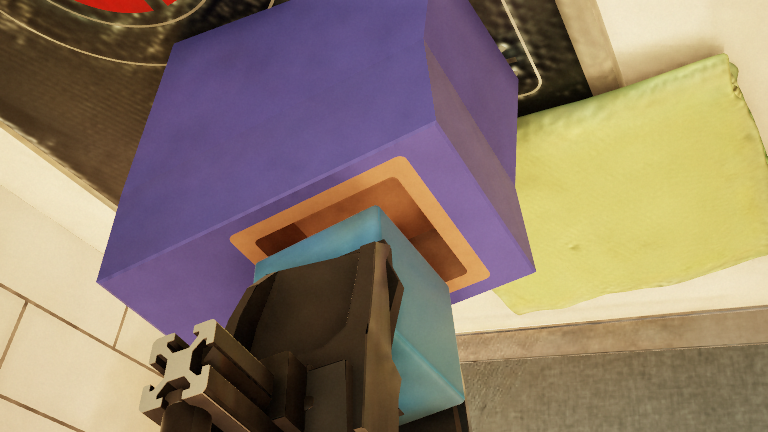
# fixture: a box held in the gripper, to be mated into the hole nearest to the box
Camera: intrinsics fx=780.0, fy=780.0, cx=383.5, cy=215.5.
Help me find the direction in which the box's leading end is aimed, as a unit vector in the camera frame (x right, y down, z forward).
[-0.04, -0.69, 0.72]
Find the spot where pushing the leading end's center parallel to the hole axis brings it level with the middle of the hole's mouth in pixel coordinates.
(353, 257)
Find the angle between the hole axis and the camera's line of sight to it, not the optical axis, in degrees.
47
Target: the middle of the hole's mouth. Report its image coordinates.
(363, 257)
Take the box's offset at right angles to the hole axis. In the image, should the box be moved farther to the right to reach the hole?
Yes
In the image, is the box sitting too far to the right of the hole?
No
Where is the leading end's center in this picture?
(353, 274)
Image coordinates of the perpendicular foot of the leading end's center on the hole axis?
(364, 273)
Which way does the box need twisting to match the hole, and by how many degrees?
Clockwise, 2°
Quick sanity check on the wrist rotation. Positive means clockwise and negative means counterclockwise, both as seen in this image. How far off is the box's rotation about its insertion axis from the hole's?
-2°
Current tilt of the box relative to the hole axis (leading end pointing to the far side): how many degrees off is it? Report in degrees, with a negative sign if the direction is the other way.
0
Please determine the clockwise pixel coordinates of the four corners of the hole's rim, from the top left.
(252, 240), (394, 175), (469, 272), (338, 325)
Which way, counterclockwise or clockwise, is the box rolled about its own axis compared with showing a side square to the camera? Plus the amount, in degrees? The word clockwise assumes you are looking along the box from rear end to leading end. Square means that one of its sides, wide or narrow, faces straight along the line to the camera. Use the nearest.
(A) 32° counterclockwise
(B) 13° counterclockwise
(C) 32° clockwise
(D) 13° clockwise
A
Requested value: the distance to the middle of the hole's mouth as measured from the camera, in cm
16.8 cm
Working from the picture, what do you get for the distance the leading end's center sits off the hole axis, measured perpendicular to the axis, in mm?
2.2
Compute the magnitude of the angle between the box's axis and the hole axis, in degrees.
0
